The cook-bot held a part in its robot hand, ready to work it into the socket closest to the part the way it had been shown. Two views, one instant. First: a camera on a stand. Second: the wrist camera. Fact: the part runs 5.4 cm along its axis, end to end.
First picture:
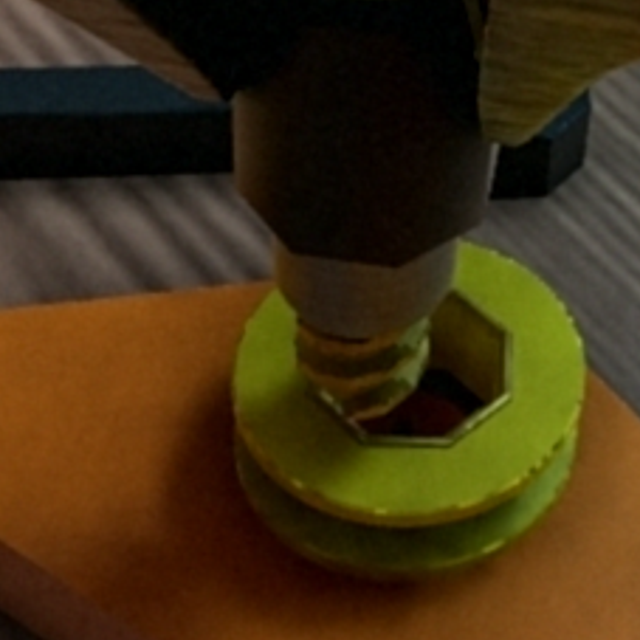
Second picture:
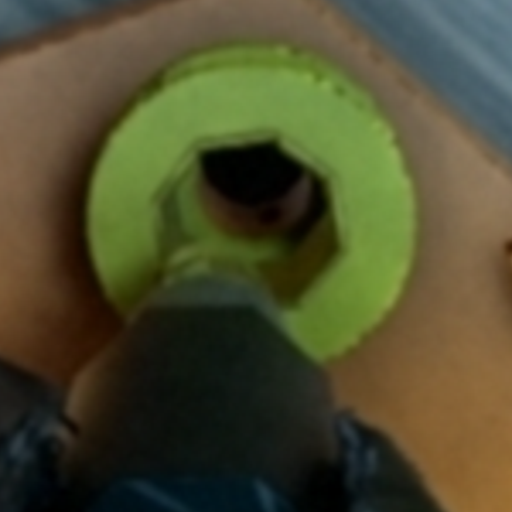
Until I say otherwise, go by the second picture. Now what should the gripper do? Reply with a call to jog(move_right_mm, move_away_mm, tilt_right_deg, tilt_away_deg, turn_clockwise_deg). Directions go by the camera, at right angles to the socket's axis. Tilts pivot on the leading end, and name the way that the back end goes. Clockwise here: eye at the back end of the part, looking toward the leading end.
jog(3.6, -5.5, -1, 0, 0)
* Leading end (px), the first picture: [360, 372]
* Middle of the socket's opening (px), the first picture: [412, 361]
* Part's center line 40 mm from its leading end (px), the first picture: [373, 68]
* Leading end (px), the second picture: [210, 289]
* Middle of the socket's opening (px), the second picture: [249, 226]
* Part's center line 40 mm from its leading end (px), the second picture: [199, 508]
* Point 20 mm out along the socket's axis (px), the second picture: [247, 303]
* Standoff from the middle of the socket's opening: 4 mm
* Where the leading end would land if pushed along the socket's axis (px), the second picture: [212, 274]
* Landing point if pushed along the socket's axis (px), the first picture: [360, 399]
